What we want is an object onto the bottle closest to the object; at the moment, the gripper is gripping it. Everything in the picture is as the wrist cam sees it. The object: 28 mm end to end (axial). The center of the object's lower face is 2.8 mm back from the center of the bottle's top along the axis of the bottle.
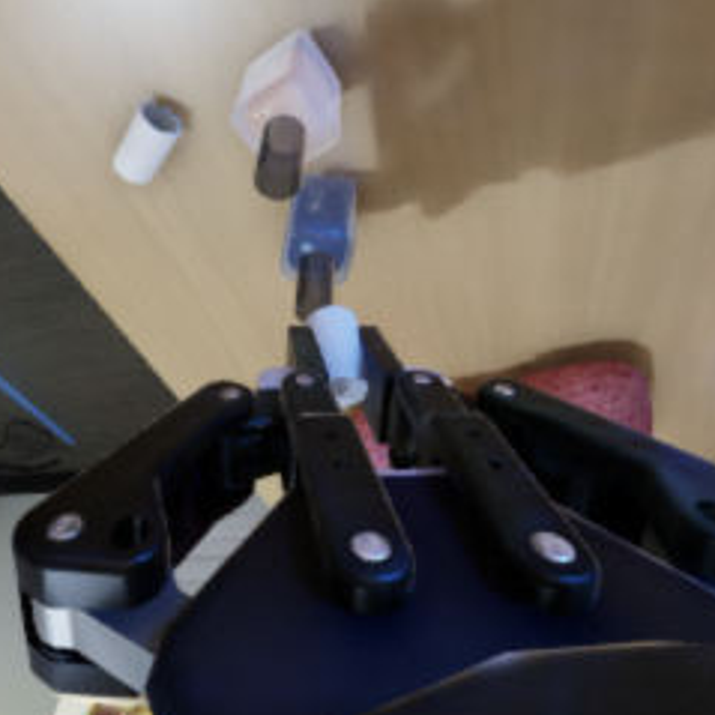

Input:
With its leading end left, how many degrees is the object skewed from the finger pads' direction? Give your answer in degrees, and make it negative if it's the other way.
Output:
0

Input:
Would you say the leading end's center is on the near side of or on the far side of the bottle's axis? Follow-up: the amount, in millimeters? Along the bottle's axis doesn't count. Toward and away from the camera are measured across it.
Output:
1.5 mm to the far side

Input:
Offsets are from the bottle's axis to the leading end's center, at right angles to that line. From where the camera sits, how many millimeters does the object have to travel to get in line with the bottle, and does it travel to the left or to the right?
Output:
6.0 mm, to the left

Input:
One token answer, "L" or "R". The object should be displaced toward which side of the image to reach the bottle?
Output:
L

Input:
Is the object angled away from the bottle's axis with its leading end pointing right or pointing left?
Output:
left

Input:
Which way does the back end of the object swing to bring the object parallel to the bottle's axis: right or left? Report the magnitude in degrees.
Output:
8 degrees left
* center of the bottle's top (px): (313, 313)
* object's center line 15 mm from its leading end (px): (336, 359)
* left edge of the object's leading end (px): (305, 324)
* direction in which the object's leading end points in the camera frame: [-0.04, -0.70, 0.71]
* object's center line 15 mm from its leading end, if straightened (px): (330, 359)
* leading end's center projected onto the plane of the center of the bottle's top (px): (331, 317)
